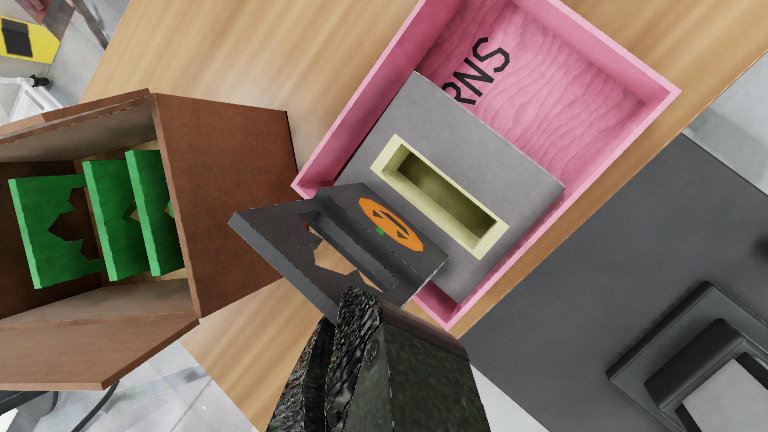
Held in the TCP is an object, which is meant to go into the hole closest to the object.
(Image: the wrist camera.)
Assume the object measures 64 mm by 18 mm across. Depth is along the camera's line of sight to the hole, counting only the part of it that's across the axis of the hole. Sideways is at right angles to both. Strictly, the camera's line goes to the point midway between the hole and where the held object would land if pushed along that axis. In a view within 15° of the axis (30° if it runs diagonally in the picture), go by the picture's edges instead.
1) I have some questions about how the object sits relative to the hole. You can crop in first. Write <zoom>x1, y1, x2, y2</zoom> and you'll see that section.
<zoom>220, 100, 550, 430</zoom>
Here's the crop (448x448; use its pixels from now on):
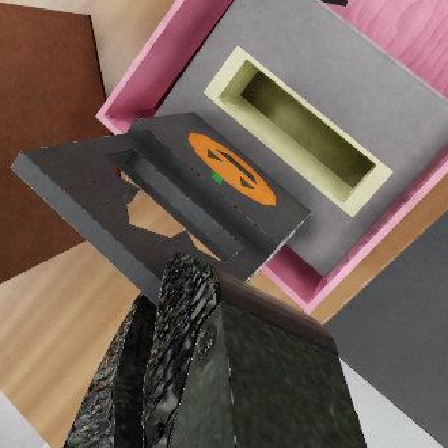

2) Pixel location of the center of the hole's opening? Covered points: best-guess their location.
[294, 130]

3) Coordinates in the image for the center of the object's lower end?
[238, 176]

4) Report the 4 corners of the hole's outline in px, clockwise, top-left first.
[246, 58], [377, 165], [343, 204], [217, 98]

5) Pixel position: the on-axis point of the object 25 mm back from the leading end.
[217, 186]

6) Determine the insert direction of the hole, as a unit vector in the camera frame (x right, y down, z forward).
[0.33, -0.14, 0.93]

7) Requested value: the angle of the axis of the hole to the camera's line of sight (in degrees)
14

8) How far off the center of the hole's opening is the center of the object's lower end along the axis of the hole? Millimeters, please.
Hard to tell from nearly end-on: roughly 0 to 12 mm. A side view would settle it.

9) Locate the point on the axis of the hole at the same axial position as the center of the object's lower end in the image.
[293, 131]

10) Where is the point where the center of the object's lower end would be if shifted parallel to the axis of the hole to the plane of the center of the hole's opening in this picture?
[239, 176]

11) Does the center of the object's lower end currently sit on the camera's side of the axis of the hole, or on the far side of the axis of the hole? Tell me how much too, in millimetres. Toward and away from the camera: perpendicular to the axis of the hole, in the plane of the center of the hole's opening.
29.5 mm to the far side

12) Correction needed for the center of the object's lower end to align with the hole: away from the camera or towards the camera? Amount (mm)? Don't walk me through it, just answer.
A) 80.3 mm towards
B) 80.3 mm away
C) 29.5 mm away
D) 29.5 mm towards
D

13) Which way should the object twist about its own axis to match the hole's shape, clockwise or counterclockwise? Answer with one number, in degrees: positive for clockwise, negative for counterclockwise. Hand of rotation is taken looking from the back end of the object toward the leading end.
0

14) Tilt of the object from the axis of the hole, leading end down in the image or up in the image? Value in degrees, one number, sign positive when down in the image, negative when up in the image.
1

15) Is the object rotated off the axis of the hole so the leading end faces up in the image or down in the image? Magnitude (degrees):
1° down
